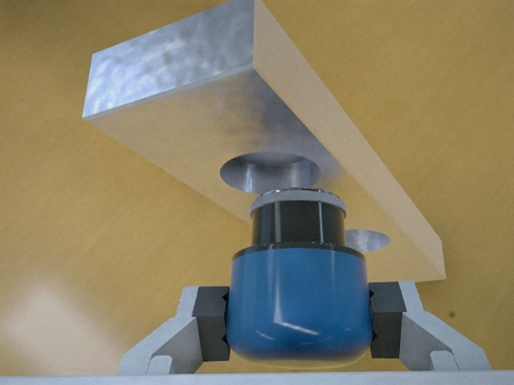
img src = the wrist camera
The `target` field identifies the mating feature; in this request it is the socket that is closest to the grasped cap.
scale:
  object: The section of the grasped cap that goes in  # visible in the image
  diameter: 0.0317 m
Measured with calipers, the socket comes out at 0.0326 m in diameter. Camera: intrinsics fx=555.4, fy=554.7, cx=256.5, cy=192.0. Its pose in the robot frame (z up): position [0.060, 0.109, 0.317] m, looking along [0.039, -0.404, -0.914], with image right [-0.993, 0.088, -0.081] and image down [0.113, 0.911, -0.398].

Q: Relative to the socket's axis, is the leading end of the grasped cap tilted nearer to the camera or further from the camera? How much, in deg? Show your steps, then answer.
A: If it were straight, the grasped cap would be seen about 68° from end-on
It's seen about 69° from end-on
Its tail end leans 69 - 68 = 1° further from the camera, so its leading end points nearer to the camera
Answer: 1° nearer

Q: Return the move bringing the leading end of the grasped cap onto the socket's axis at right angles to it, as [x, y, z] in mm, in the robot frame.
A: [8.6, -0.9, 9.3]

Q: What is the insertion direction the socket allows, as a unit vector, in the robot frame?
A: [-0.11, -0.99, 0.00]

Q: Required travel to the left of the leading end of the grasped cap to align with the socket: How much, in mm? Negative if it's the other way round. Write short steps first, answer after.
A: Leading end at (297, 203), socket at (270, 174)
Gap along the axis ≈ 6.2 mm
Pushed straight in, it lands at (297, 186)
Its miss has a component of 27.2 px to the right
Scale that way ≈ 3.04 px/mm
Offset = 27.2 / 3.04 = 8.9 mm
Answer: 8.9

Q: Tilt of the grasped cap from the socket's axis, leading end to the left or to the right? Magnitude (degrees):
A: 0°

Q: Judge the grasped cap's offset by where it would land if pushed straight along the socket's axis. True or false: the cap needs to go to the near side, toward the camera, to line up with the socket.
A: True

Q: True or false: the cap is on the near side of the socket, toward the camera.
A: False

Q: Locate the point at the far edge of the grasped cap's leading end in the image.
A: (296, 218)

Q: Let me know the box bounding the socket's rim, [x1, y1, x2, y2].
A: [219, 151, 321, 194]

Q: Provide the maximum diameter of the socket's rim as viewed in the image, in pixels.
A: 101

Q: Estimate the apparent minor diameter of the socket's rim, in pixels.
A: 43

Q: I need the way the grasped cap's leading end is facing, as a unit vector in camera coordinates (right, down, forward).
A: [0.02, -0.93, 0.38]

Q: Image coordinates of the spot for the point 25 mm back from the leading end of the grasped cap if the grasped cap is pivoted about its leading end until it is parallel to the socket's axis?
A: (298, 276)

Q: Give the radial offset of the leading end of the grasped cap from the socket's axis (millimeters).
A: 12.7
